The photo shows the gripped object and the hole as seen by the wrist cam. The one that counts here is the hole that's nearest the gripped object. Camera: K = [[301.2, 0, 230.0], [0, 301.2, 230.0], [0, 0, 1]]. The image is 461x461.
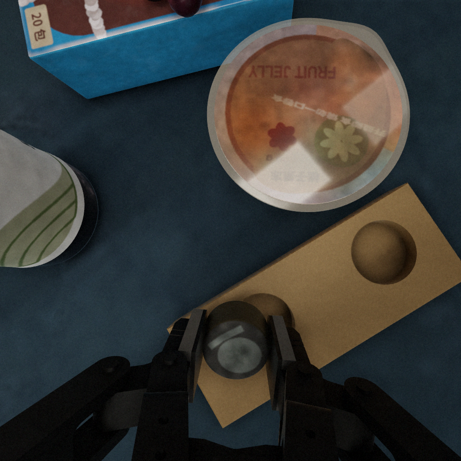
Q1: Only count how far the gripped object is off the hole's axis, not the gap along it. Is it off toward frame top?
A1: Yes
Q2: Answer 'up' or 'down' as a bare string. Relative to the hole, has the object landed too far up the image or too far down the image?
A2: up
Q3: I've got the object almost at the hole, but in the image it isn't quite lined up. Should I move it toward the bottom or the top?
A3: bottom
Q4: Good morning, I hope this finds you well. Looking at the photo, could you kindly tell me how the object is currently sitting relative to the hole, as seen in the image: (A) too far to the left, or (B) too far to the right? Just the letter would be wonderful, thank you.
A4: A
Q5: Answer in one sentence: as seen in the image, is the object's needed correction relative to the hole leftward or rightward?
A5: Its needed correction is rightward.
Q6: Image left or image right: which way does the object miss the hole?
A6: Image left
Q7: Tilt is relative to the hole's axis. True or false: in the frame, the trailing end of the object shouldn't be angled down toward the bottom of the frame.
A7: True
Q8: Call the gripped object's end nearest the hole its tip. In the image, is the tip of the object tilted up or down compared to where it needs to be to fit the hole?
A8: up
